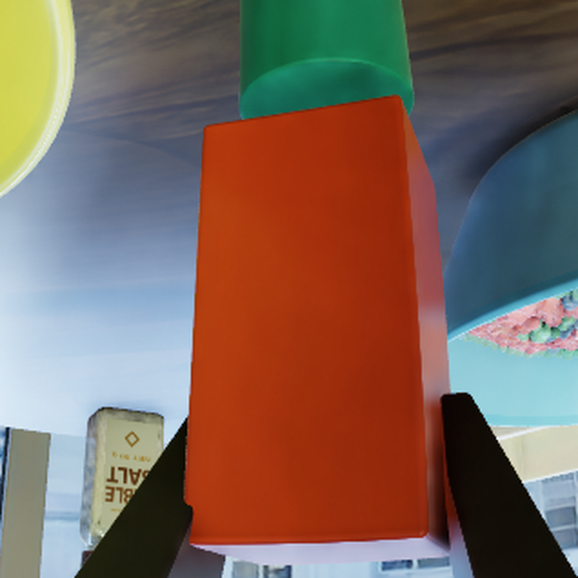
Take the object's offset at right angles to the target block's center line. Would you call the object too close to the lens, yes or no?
Yes

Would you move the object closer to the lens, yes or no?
No

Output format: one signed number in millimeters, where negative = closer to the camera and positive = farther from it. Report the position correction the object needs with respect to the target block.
3

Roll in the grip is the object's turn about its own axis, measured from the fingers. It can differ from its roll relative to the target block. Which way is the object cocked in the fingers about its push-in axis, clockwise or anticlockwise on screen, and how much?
anticlockwise, 10°

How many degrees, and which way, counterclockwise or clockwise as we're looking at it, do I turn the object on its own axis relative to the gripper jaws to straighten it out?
10 degrees clockwise

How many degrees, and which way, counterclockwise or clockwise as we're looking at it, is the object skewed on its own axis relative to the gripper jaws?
10 degrees counterclockwise
